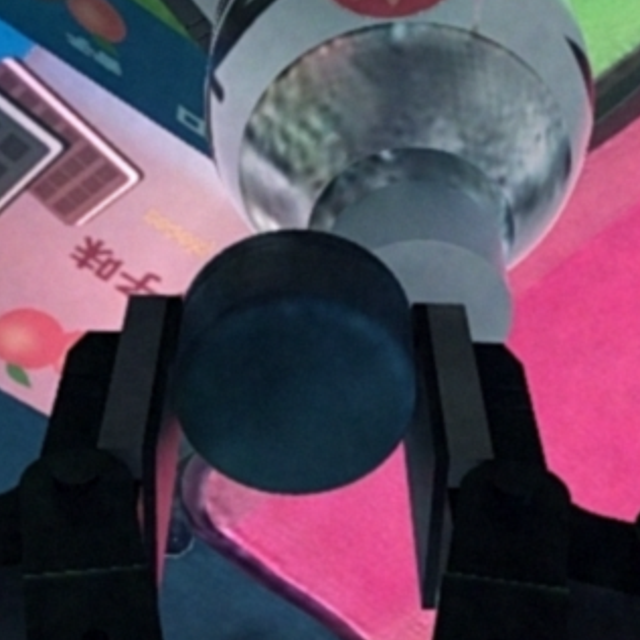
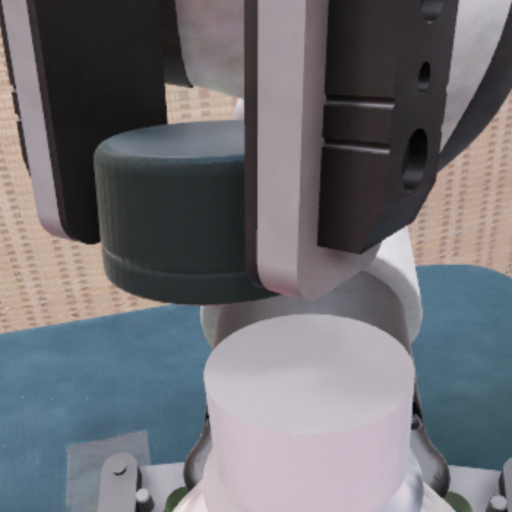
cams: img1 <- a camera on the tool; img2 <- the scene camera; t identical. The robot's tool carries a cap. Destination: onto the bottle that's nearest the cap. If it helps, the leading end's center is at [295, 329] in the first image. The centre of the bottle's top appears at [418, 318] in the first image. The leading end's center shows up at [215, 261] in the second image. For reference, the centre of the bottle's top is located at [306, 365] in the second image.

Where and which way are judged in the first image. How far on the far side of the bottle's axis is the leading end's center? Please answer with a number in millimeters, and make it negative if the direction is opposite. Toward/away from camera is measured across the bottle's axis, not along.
-6.1
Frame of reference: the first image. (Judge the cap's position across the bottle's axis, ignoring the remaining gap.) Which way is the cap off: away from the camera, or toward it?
toward
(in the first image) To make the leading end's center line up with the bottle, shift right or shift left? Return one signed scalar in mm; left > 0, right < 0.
-17.0
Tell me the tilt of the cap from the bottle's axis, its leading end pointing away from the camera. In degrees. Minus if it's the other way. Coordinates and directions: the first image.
+5
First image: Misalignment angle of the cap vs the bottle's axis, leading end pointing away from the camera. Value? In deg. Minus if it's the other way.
+5
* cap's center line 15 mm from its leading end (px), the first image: [295, 392]
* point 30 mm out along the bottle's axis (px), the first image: [431, 460]
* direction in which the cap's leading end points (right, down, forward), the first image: [-0.01, -0.50, 0.87]
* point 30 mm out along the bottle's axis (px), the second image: [300, 132]
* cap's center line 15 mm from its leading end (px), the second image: [210, 156]
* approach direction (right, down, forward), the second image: [0.10, 0.87, 0.49]
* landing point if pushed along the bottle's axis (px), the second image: [220, 317]
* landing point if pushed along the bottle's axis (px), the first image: [295, 289]
